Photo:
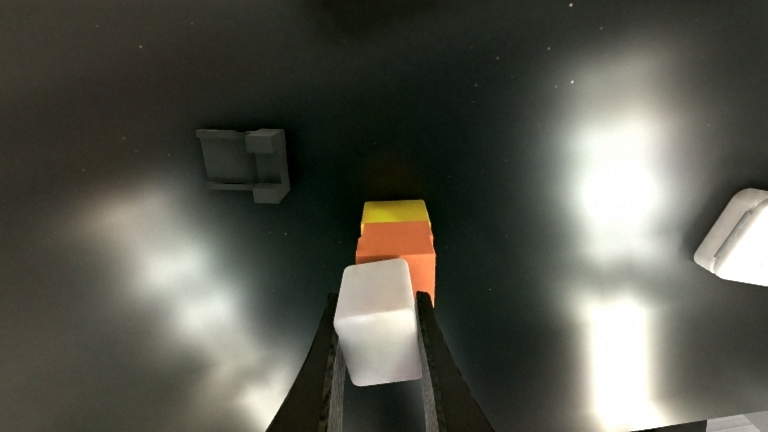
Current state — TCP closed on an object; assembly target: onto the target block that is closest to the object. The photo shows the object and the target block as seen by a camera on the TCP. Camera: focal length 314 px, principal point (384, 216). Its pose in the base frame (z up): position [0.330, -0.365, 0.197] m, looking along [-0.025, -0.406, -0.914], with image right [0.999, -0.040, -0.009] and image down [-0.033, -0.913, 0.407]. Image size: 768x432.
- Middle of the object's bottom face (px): (381, 292)
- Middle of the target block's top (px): (396, 289)
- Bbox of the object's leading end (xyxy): [342, 255, 417, 325]
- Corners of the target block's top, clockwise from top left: (354, 255), (436, 253), (434, 320), (360, 322)
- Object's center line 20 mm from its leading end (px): (381, 327)
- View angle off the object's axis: 38 degrees
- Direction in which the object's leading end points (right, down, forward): [0.00, -0.41, 0.91]
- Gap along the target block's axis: 2 mm
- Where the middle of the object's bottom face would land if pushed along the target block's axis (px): (381, 289)
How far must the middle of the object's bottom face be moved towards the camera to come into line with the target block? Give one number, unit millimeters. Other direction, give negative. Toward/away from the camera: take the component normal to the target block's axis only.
0
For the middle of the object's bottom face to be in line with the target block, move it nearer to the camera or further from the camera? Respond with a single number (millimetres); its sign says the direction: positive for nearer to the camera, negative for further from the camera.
0
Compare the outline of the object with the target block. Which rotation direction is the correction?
Clockwise
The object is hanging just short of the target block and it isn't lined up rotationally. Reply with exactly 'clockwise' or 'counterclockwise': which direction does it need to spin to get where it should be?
clockwise
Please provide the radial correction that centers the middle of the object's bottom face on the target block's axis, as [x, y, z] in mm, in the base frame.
[6.4, -0.4, 0.0]
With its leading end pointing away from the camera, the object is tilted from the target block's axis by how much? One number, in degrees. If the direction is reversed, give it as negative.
0
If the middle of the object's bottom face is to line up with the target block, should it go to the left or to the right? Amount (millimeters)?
6 mm right
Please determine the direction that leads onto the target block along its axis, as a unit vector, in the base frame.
[0.00, 0.00, -1.00]
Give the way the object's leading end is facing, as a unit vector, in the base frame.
[-0.01, 0.00, -1.00]
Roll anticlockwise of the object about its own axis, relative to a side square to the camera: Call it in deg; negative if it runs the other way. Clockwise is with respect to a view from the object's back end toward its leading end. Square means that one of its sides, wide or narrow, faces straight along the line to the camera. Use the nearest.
11
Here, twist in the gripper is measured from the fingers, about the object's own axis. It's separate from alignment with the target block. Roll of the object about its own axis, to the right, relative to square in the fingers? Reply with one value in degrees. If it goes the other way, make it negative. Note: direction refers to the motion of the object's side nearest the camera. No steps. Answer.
-9
